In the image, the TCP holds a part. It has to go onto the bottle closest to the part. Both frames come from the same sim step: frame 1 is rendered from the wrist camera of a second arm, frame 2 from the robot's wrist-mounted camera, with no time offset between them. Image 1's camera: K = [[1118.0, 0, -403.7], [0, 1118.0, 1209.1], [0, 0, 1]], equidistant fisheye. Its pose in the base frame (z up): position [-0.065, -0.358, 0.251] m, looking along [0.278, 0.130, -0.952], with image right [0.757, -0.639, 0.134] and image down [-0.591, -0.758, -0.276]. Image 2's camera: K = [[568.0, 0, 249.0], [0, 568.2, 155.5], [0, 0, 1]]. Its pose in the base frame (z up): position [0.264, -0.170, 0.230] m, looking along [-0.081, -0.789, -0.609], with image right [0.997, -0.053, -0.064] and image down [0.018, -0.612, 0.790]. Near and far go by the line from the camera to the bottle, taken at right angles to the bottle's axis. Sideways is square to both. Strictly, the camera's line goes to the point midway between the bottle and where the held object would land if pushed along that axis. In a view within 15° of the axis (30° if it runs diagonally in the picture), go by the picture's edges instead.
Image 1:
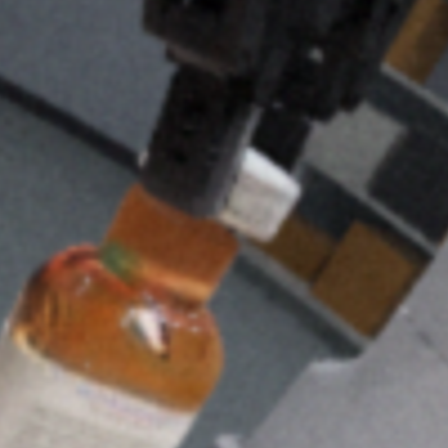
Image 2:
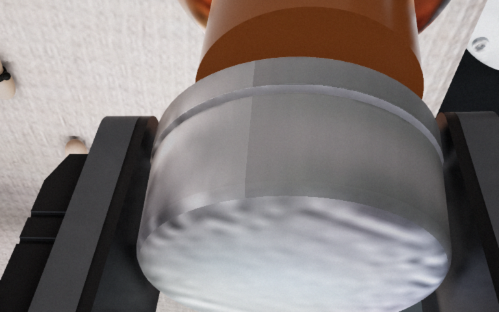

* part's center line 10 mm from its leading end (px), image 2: [294, 215]

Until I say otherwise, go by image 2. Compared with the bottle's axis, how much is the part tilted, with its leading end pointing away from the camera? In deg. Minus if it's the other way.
-2

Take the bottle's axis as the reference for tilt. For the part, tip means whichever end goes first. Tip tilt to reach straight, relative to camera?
2° away from the camera.
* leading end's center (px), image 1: [205, 198]
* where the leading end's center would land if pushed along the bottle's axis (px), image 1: [192, 221]
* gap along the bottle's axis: 9 mm
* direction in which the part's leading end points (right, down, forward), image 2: [0.05, -0.81, 0.58]
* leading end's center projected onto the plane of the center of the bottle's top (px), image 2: [295, 113]

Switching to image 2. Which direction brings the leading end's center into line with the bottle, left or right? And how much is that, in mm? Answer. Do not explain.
right, 2 mm

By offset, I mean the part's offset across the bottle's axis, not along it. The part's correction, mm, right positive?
2 mm
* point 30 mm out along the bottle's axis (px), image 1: [230, 135]
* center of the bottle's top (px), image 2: [307, 99]
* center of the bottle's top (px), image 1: [186, 215]

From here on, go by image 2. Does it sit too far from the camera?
Yes.

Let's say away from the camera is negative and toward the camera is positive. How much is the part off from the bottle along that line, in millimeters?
-3 mm
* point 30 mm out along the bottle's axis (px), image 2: [306, 283]
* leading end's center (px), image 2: [294, 156]

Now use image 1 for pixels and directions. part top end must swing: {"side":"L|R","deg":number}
{"side":"L","deg":2}

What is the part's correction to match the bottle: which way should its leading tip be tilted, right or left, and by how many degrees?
Right, 2 degrees
